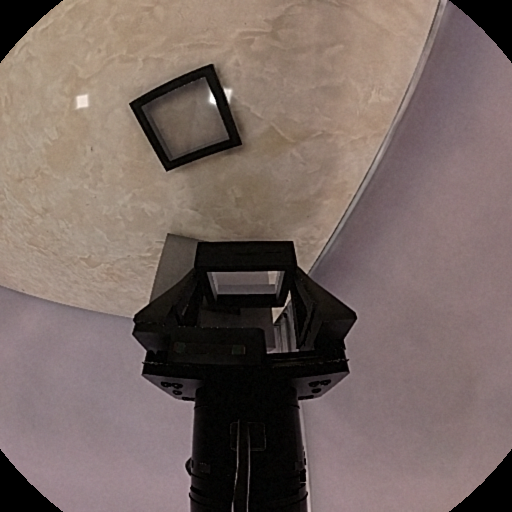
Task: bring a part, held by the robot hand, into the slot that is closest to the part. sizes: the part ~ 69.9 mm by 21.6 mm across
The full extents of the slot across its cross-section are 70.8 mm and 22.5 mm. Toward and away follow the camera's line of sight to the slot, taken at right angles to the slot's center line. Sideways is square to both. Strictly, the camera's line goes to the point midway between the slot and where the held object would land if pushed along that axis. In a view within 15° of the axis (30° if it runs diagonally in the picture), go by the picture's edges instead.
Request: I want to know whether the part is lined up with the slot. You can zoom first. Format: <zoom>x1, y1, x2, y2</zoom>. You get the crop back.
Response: <zoom>120, 180, 340, 400</zoom>
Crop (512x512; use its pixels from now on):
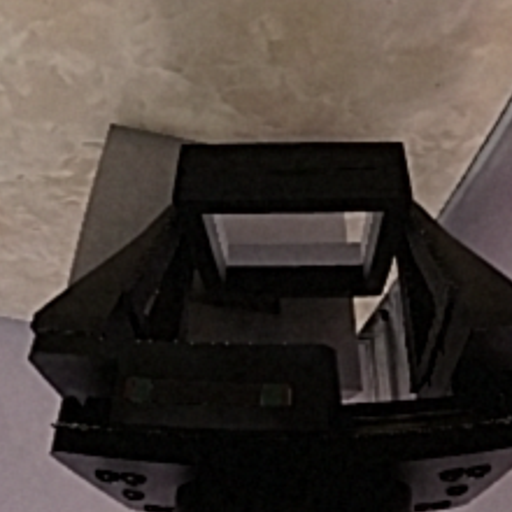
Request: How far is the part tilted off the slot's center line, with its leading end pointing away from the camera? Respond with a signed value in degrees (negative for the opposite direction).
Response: 11
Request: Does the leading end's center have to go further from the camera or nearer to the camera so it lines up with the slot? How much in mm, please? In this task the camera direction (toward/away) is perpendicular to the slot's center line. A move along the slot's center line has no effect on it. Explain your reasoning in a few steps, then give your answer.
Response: Leading end at (294, 275), slot at (207, 280)
Gap along the axis ≈ 14.9 mm
Pushed straight in, it lands at (283, 291)
Its miss has a component of 26.9 px further from the camera
Scale that way ≈ 2.01 px/mm
Offset = 26.9 / 2.01 = 13.4 mm
Final answer: 13.4 mm nearer
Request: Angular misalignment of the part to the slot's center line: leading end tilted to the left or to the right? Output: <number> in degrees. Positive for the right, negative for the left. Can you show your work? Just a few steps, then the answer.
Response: Leading end at (294, 275)
50 mm back along its center line: (292, 206)
If it were straight, that would be at (343, 204)
The difference has a component of 43.7 px to the left
At about 3.03 px/mm, that's 43.7 / 3.03 = 14.4 mm
Its tail end leans asin(14.4 / 50) = 17° that way, so its leading end points to the right
Final answer: 17
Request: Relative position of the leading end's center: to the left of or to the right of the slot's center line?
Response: Right
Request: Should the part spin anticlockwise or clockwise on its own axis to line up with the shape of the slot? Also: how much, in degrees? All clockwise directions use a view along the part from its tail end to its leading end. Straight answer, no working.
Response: 1° anticlockwise
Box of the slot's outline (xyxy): [119, 242, 289, 315]
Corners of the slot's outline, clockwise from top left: (127, 242), (287, 269), (289, 315), (119, 290)
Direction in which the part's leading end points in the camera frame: [-0.02, 0.61, 0.79]
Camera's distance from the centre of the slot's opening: 21.6 cm
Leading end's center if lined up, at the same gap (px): (214, 262)
